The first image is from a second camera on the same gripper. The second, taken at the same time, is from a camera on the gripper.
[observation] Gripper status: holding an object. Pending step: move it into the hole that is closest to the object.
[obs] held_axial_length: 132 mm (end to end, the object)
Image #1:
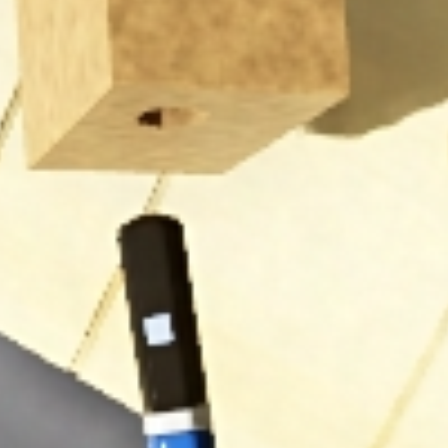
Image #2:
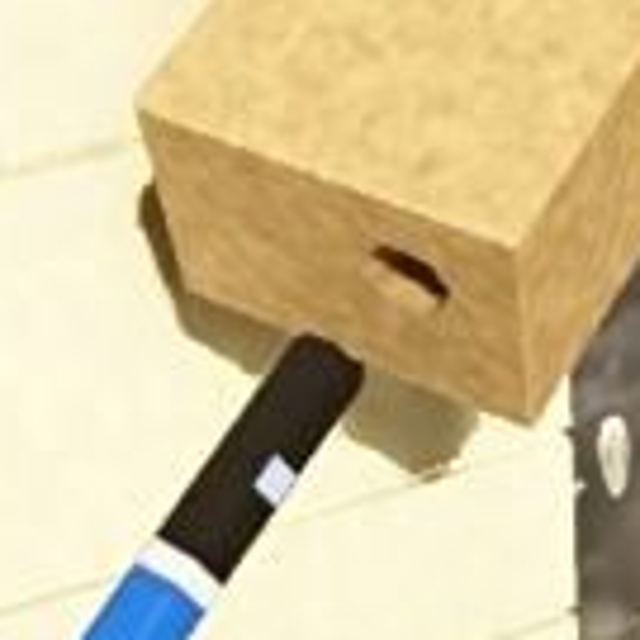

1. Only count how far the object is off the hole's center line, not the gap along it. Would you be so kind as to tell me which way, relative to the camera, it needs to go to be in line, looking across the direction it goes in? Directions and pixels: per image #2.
Away from the camera
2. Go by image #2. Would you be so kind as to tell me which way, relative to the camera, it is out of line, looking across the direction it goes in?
Toward the camera
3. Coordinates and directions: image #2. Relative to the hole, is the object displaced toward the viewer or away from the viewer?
Toward the viewer
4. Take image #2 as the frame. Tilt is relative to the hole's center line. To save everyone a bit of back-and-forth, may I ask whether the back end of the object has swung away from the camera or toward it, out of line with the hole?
Away
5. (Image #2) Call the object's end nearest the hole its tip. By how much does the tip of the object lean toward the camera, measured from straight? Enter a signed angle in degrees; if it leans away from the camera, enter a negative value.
7°
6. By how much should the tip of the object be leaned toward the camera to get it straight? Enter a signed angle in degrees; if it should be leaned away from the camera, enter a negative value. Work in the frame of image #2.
-7°
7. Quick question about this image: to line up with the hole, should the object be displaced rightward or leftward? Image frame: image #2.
It should be displaced rightward.
